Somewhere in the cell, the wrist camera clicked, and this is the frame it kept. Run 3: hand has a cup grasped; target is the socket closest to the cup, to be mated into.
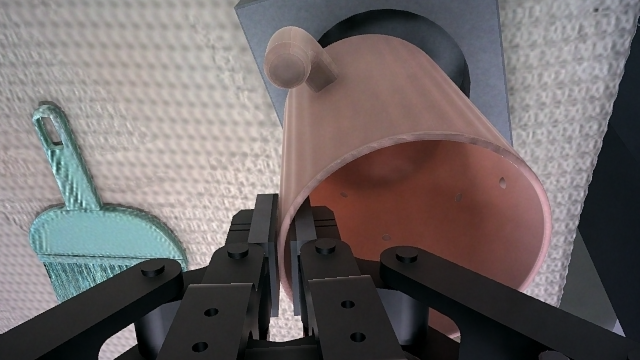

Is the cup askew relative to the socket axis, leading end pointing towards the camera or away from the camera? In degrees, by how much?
5° away
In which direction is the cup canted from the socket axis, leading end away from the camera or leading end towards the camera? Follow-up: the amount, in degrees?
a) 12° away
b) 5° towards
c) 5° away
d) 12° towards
c
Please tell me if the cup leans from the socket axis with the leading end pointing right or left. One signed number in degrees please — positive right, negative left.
-11
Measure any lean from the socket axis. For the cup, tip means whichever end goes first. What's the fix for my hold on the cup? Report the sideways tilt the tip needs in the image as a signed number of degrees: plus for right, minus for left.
11°
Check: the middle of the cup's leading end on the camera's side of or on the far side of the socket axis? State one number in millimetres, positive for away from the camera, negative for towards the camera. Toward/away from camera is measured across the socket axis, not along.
6.8
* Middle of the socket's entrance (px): (383, 94)
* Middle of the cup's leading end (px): (366, 115)
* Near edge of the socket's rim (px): (391, 8)
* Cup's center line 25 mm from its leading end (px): (374, 140)
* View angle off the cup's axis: 26°
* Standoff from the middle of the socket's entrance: 8.9 mm
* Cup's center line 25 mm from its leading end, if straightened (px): (362, 144)
